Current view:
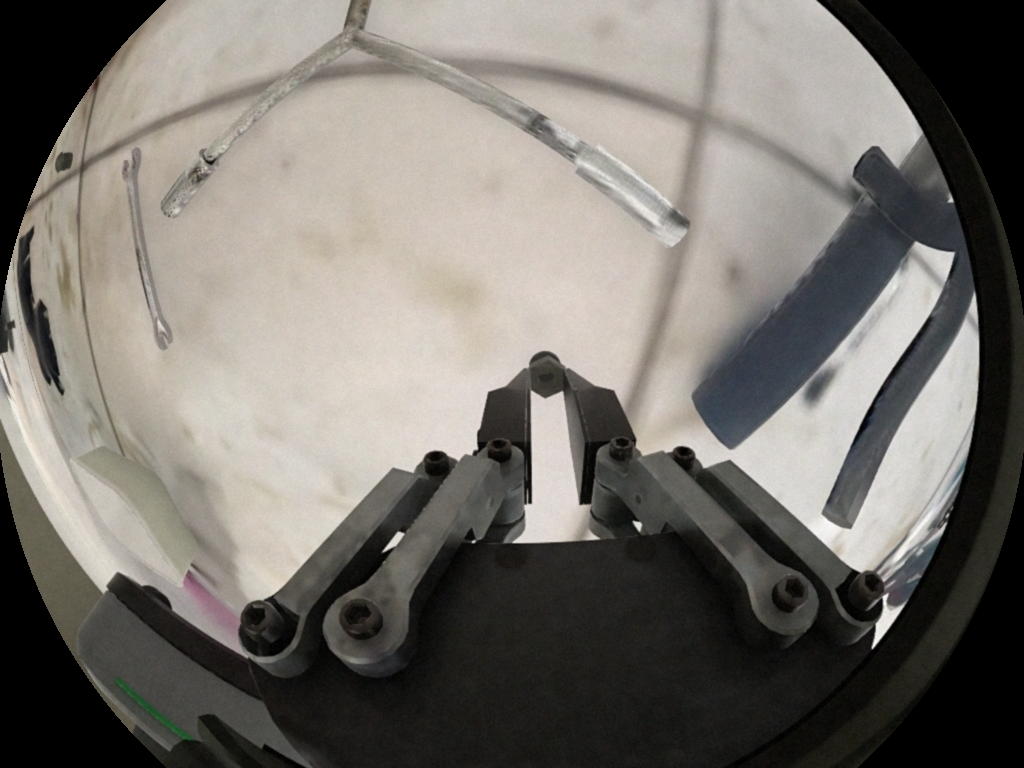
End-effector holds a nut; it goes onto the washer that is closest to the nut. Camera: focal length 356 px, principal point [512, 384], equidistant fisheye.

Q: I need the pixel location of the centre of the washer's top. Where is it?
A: [545, 368]
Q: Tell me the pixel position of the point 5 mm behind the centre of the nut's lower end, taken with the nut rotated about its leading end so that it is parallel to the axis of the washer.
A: [546, 378]
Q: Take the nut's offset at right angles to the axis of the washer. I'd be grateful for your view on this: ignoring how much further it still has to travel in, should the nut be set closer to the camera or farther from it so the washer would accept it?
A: closer
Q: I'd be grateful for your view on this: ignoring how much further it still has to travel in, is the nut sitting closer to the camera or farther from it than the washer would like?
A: farther
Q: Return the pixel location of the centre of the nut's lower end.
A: [546, 373]
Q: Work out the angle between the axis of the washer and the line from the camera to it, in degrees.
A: 21
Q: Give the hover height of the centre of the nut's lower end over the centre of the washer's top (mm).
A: 1.8
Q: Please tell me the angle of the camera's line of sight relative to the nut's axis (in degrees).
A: 24
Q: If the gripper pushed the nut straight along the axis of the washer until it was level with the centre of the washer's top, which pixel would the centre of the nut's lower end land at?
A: [546, 372]
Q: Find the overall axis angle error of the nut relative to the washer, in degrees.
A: 2
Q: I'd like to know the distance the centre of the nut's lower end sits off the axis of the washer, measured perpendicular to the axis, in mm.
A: 1.5
